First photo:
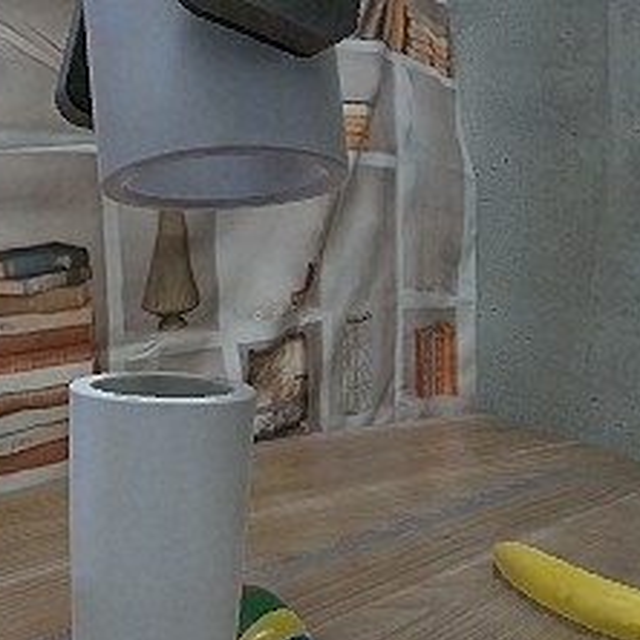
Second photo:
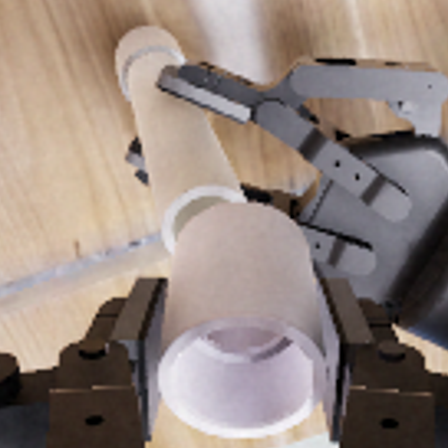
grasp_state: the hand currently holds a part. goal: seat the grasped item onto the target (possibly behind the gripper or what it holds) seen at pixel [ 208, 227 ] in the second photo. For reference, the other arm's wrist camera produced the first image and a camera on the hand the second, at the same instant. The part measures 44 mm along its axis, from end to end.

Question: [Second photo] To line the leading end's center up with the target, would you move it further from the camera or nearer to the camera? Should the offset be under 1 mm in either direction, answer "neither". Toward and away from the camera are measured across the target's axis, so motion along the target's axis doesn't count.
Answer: Further
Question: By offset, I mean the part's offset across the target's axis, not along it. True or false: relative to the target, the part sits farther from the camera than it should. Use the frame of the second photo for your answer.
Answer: False
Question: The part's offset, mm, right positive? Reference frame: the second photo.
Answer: 5 mm
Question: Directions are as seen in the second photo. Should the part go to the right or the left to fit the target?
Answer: It should go to the left.
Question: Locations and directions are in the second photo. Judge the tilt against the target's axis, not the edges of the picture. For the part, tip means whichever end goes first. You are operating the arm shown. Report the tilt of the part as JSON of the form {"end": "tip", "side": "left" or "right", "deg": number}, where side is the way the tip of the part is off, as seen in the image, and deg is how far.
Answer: {"end": "tip", "side": "right", "deg": 11}
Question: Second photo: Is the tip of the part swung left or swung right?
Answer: It's swung right.
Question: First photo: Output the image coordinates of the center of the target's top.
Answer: (162, 384)
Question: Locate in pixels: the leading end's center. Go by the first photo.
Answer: (225, 184)
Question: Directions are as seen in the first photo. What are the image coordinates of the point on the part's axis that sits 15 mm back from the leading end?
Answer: (215, 88)
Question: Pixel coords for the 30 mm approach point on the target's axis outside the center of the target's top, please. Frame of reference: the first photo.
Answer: (166, 177)
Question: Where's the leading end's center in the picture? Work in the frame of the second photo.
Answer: (241, 260)
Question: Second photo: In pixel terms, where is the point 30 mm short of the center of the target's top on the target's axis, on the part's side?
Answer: (227, 286)
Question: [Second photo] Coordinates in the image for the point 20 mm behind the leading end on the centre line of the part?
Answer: (242, 309)
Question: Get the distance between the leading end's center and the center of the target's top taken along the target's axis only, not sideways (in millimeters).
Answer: 29
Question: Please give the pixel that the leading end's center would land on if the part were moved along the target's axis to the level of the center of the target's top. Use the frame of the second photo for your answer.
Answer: (220, 205)
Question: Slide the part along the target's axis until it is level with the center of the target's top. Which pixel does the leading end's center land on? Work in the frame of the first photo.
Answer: (217, 386)
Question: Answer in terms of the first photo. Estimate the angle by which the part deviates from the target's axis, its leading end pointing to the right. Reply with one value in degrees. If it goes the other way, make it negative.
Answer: 6
